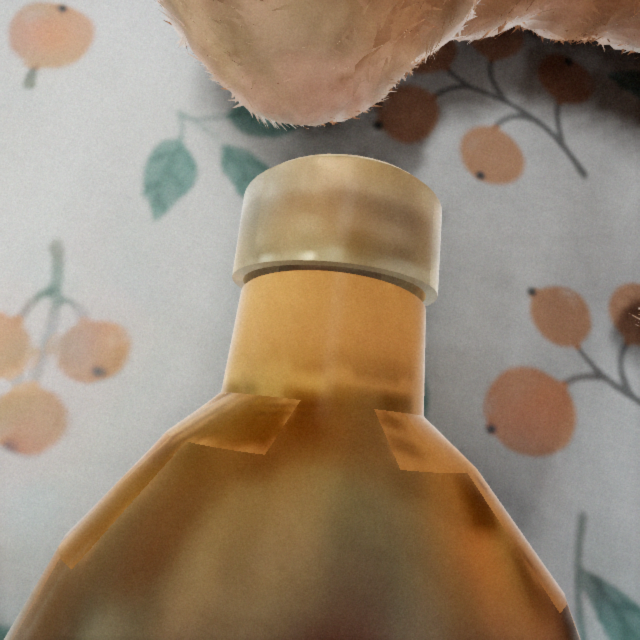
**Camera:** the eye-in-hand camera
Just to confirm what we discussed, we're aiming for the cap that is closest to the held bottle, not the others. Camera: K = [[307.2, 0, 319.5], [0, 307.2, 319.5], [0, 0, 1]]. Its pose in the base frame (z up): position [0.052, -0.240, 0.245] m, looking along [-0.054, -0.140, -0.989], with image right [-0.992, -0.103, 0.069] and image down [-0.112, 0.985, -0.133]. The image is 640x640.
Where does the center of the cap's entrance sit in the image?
[332, 294]

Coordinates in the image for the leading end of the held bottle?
[331, 309]

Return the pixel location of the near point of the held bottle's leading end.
[335, 271]

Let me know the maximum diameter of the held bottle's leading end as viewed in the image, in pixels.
185 px

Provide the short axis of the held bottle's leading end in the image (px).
60 px

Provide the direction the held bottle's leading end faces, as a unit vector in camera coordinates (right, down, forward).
[0.11, -0.95, 0.28]

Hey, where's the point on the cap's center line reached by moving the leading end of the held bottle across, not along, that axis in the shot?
[331, 311]

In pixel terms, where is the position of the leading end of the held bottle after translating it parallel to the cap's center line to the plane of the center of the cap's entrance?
[333, 291]

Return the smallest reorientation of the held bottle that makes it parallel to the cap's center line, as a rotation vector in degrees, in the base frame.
[-8, 0, 1]

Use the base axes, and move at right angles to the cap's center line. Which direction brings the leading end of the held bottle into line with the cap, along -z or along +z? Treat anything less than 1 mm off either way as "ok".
-z

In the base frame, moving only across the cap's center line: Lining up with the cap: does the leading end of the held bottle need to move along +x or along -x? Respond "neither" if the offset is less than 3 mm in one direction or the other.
neither

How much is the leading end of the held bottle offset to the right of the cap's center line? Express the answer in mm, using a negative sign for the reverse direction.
0.0

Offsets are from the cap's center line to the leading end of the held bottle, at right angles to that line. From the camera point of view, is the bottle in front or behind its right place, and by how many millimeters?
In front, 1.9 mm

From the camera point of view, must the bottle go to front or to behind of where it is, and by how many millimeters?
To behind, 1.9 mm

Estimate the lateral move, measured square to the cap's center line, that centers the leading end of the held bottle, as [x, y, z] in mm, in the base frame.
[-0.1, 0.0, -1.9]

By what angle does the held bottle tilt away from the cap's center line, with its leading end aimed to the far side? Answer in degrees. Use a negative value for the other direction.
8

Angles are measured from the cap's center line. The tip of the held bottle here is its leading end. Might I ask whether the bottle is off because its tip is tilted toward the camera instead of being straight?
No
